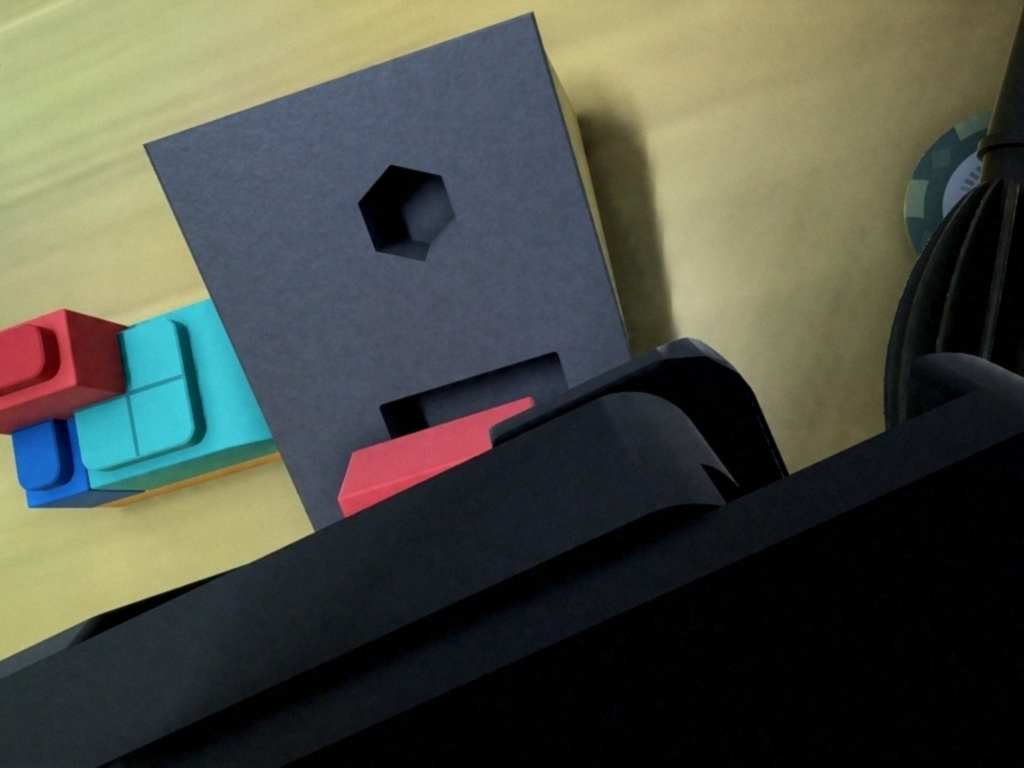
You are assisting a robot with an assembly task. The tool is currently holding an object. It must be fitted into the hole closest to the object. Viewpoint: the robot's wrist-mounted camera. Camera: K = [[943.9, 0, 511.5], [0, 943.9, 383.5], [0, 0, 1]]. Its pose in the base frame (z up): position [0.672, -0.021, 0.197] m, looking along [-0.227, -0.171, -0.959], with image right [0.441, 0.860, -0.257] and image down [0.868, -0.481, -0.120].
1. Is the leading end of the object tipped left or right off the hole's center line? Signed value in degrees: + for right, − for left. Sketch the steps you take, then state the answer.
Leading end at x=456, y=465
10 mm back along its center line: x=455, y=488
If it were straight, that would be at x=453, y=492
The difference has a component of 1.6 px right
At about 6.33 px/mm, that's 1.6 / 6.33 = 0.3 mm
Its rear end leans asin(0.3 / 10) = 2° that way, so its leading end points left
So: -2
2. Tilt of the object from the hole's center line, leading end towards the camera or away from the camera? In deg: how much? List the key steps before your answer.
If it were straight, the object would be seen about 25° from end-on
It's seen about 21° from end-on
Its rear end leans 25 - 21 = 4° towards the camera, so its leading end points away from the camera
So: Away, 4°
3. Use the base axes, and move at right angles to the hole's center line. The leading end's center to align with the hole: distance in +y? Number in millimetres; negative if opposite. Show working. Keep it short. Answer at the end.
Move right ≈ 3.9 mm, along [0.48, 0.82, -0.30]
Move away from the camera ≈ -5.1 mm, along [0.70, -0.57, -0.42]
y: 3.9 × 0.82 + -5.1 × -0.57 = 6.1 mm
So: 6.1
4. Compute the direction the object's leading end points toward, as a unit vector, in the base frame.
[-0.48, -0.07, -0.87]
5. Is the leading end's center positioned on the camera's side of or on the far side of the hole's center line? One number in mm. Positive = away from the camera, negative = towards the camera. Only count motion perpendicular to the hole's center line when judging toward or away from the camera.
5.1
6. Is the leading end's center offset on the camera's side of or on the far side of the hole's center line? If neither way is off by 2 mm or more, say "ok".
Far side
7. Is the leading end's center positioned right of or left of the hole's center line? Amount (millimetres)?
Left, 3.9 mm
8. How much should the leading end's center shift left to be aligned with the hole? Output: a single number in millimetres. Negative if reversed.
-3.9
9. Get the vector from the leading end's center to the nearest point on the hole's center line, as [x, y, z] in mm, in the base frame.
[-1.7, 6.1, 1.0]
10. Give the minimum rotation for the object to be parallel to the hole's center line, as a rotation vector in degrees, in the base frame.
[3, 2, -2]
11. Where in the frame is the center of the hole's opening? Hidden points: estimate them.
x=481, y=420
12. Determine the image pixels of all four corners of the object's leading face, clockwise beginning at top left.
x=351, y=452, x=532, y=395, x=558, y=478, x=382, y=533
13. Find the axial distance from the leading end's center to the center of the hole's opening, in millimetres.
8.3 mm
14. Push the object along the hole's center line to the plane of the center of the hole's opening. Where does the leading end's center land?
x=457, y=445
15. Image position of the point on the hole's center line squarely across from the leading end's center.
x=481, y=439
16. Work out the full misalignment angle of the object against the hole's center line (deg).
4°
